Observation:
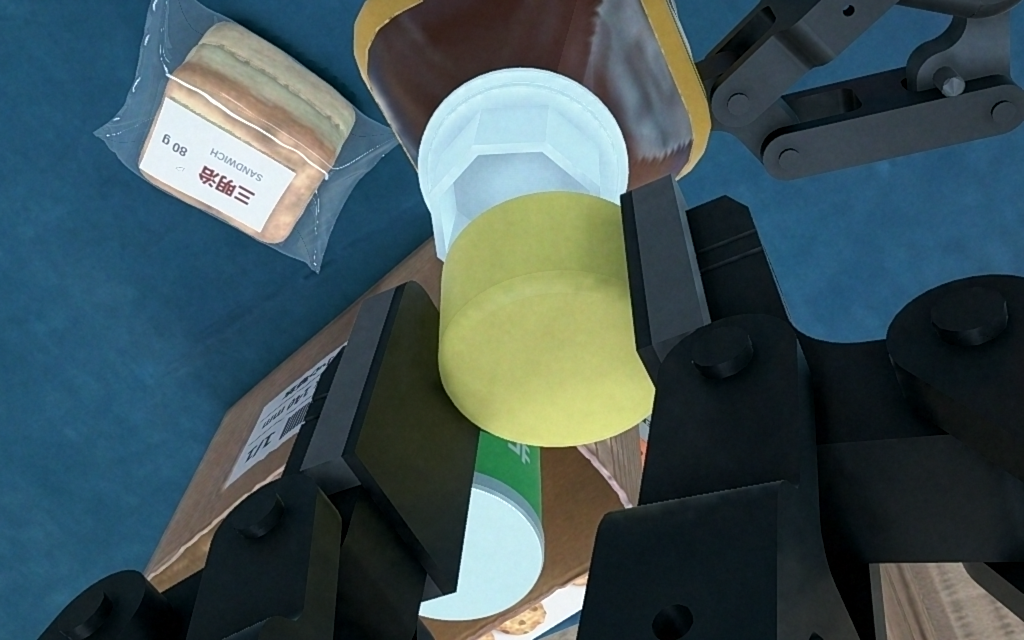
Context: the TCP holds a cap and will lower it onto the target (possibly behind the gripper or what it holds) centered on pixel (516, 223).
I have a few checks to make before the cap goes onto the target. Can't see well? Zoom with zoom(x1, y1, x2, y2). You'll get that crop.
zoom(330, 30, 820, 520)
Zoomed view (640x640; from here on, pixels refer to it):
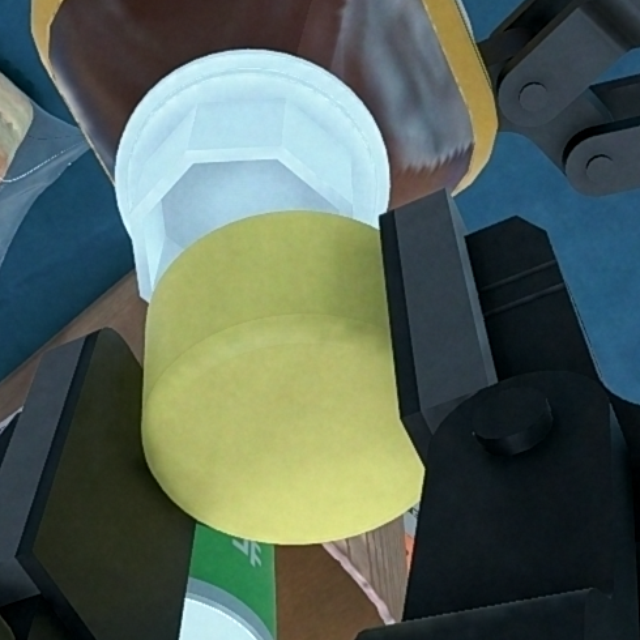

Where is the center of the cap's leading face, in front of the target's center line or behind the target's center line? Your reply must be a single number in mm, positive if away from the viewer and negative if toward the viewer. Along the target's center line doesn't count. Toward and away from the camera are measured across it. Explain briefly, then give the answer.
Leading end at (292, 330), target at (243, 252)
Gap along the axis ≈ 7.0 mm
Pushed straight on, it lands at (294, 298)
Its miss has a component of 41.8 px away from the viewer
Scale that way ≈ 8.1 px/mm
Offset = 41.8 / 8.1 = 5.2 mm
Answer: 5.2

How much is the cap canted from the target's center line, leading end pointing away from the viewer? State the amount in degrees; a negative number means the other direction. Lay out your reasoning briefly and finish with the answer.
Leading end at (292, 330)
10 mm back along its center line: (296, 395)
If it were straight, that would be at (290, 381)
The difference has a component of 13.9 px away from the viewer
At about 8.42 px/mm, that's 13.9 / 8.42 = 1.7 mm
Its tail end leans asin(1.7 / 10) = 10° that way, so its leading end points toward the viewer
Answer: -10

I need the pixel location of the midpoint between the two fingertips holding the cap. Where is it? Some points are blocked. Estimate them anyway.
(280, 380)

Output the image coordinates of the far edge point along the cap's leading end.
(280, 434)

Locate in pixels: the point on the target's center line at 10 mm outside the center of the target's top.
(237, 297)

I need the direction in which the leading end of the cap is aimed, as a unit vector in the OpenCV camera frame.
[-0.01, -0.67, 0.74]

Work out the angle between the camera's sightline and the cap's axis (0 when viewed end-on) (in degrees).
40 degrees
